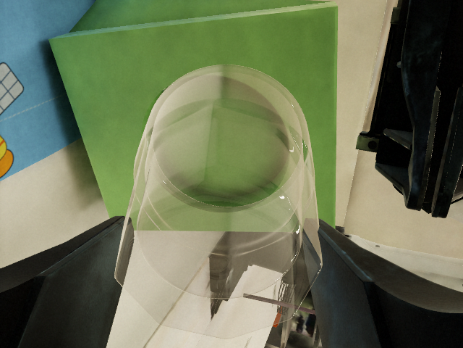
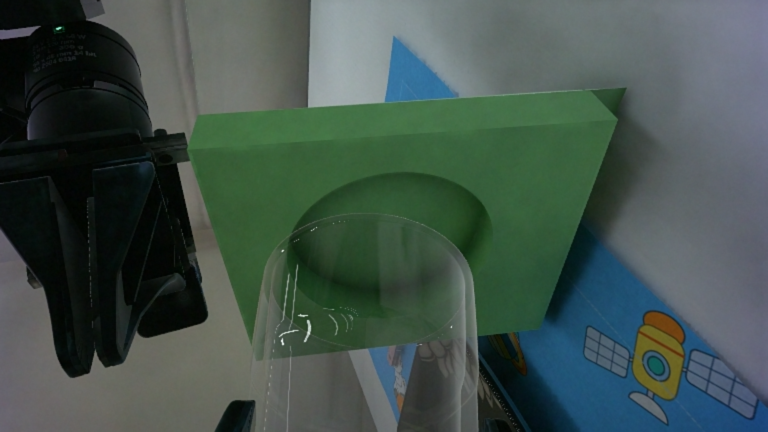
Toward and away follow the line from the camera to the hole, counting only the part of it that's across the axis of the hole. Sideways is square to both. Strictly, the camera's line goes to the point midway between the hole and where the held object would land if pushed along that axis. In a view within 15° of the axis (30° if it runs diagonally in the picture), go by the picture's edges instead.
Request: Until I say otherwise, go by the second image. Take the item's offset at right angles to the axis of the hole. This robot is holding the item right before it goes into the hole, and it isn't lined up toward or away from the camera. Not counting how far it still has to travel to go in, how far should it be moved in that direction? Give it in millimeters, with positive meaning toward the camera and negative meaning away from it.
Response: +6.7 mm
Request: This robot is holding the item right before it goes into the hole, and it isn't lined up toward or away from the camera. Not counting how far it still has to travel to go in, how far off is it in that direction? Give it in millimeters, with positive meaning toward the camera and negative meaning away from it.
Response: -6.7 mm
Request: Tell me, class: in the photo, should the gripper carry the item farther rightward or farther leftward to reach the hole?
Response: It should carry it farther rightward.
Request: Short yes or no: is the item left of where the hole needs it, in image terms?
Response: Yes
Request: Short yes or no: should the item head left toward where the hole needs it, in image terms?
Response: No
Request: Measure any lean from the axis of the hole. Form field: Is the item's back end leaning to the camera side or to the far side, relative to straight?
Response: The back end leans 2° to the camera side.
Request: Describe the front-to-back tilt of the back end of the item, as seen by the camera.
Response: Leaning toward the camera
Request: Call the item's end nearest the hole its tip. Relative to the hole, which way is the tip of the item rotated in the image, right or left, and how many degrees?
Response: Right, 8 degrees
